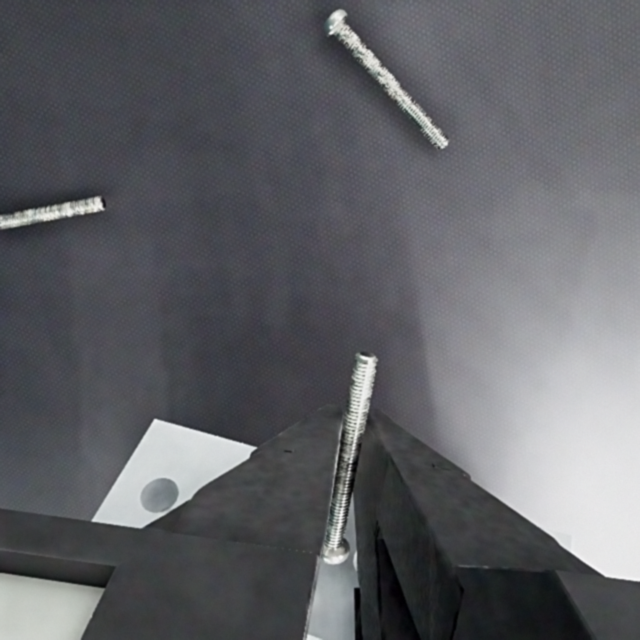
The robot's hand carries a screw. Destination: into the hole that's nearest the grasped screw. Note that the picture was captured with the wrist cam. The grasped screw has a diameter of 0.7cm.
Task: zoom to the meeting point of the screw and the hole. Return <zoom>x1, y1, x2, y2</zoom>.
<zoom>160, 320, 430, 590</zoom>
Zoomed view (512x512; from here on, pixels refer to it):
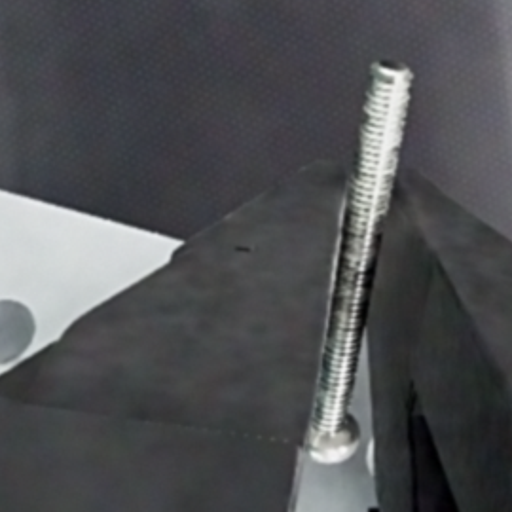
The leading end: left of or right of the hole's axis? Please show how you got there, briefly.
Leading end at (322, 446), hole at (406, 458)
Gap along the axis ≈ 5.3 mm
Pushed straight in, it lands at (322, 467)
Its miss has a component of 83.2 px left
Scale that way ≈ 9.51 px/mm
Offset = 83.2 / 9.51 = 8.7 mm
=> left
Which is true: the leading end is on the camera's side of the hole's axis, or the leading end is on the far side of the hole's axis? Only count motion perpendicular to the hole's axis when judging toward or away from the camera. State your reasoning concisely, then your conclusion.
Leading end at (322, 446), hole at (406, 458)
Gap along the axis ≈ 5.3 mm
Pushed straight in, it lands at (322, 467)
Its miss has a component of 18.1 px towards the camera
Scale that way ≈ 9.41 px/mm
Offset = 18.1 / 9.41 = 1.9 mm
=> camera's side
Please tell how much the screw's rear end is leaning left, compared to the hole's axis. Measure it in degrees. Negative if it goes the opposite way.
-6
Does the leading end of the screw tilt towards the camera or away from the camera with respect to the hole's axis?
towards
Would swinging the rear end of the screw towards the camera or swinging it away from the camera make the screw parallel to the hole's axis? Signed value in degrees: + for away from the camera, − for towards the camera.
-27
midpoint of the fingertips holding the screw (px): (354, 251)
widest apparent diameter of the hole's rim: 81 px
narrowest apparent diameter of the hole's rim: 76 px
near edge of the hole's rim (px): (404, 498)
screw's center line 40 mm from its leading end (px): (388, 91)
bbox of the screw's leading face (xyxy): [288, 423, 356, 471]
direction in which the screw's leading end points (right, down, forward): [-0.14, 0.93, 0.33]
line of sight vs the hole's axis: 23 degrees
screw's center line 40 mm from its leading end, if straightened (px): (323, 227)
